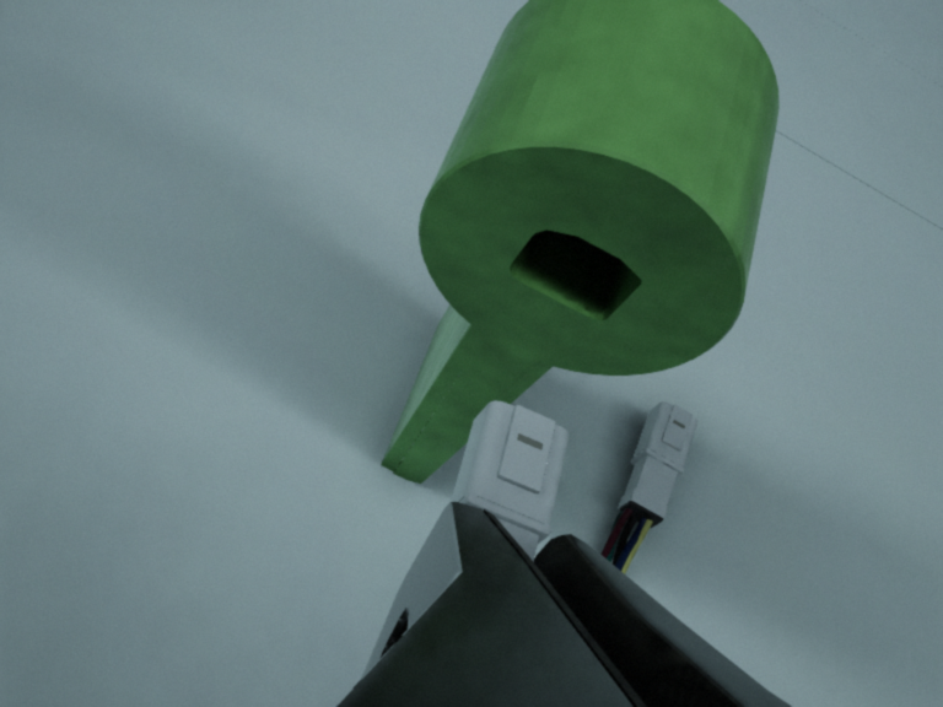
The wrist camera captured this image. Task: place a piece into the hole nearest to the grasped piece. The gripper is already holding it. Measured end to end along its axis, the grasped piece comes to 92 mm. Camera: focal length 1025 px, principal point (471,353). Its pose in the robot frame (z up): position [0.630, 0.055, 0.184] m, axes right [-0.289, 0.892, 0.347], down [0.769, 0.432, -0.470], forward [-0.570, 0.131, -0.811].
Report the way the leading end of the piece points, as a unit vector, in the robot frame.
[-1.00, -0.02, -0.01]

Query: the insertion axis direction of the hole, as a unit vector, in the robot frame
[-1.00, 0.00, 0.00]

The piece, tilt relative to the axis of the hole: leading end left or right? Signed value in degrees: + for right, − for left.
-1.0

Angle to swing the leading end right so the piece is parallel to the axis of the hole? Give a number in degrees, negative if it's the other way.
1.0

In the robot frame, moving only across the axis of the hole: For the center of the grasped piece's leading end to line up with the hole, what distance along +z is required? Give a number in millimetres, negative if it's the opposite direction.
-1.9

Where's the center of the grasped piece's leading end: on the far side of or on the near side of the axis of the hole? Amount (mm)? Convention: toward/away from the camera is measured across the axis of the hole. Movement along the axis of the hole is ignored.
2.0 mm to the near side

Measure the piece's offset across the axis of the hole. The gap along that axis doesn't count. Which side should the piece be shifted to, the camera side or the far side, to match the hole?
The far side, 2.0 mm.
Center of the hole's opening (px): (574,274)
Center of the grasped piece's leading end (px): (522,425)
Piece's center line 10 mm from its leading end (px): (502,495)
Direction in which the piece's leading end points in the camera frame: [0.27, -0.77, 0.57]
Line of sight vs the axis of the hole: 49.2°
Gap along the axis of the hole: 27.4 mm
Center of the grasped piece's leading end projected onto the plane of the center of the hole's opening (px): (574,264)
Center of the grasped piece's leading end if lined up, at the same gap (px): (523,434)
